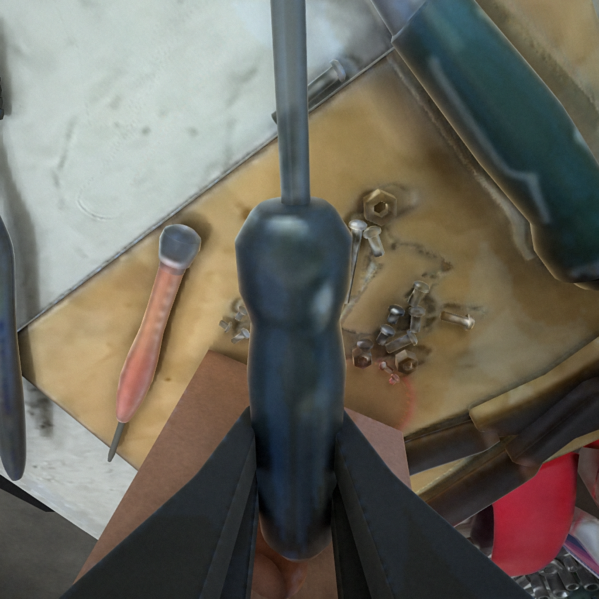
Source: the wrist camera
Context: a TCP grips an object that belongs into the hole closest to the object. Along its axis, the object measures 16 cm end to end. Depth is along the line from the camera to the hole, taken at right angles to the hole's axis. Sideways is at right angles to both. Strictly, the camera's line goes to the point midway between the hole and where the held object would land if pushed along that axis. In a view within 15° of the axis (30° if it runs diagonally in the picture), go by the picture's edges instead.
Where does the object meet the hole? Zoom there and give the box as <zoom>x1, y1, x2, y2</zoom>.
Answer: <zoom>140, 229, 510, 599</zoom>
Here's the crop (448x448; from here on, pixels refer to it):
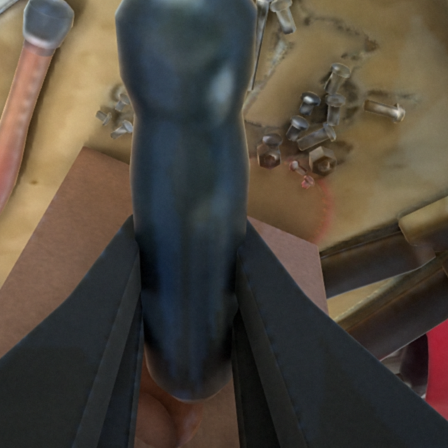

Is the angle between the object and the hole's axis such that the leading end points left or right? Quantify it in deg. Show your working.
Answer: Leading end at x=193, y=373
50 mm back along its center line: x=190, y=177
If it were straight, that would be at x=310, y=199
The difference has a component of 109.4 px left
At about 5.97 px/mm, that's 109.4 / 5.97 = 18.3 mm
Its tail end leans asin(18.3 / 50) = 21° that way, so its leading end points right
=> 21° right
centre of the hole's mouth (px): x=160, y=396
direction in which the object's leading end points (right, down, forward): [0.01, 0.90, 0.44]
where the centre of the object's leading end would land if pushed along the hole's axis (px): x=175, y=401
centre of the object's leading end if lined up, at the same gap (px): x=179, y=368
